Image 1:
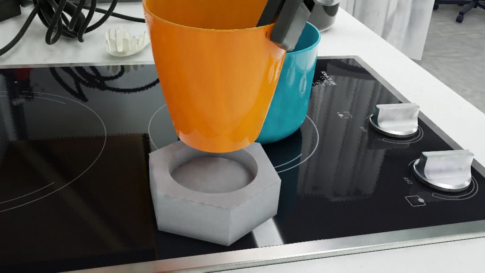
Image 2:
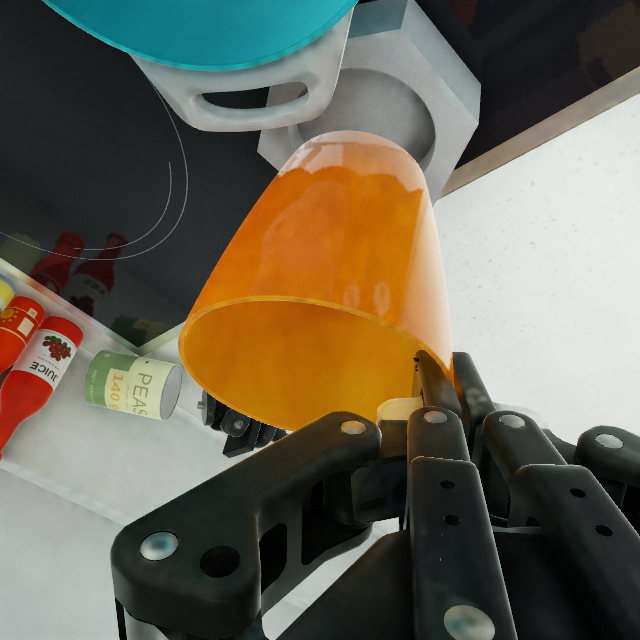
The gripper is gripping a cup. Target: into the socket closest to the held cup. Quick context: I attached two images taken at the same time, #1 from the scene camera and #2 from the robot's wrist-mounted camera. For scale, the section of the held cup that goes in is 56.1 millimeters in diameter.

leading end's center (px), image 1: [218, 128]
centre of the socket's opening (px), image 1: [213, 165]
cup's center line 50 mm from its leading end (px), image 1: [218, 52]
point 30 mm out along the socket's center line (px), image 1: [215, 124]
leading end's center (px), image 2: [355, 188]
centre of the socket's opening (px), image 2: [360, 139]
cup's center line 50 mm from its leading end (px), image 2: [329, 299]
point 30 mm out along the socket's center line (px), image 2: [347, 188]
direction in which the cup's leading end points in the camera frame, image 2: [0.19, -0.81, 0.55]
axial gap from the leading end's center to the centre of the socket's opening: 29 mm
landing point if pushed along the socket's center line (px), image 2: [367, 141]
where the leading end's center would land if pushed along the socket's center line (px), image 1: [216, 167]
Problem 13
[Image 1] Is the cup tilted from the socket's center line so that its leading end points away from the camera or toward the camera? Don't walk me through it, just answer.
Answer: away
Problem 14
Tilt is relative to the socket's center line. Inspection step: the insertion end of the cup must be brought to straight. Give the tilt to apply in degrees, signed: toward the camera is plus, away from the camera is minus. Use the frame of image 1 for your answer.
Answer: 4°
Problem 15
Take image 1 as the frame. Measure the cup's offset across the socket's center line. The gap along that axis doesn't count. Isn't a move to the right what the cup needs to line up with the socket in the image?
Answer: No
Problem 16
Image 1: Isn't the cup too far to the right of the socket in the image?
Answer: Yes
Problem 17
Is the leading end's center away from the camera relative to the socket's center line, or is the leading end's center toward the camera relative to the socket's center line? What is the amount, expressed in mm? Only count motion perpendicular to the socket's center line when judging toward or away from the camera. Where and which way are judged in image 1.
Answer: toward, 2 mm
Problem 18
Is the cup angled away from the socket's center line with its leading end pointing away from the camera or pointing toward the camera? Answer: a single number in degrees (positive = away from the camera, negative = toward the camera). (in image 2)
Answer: -4
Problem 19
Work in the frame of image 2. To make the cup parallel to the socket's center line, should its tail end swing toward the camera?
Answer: yes
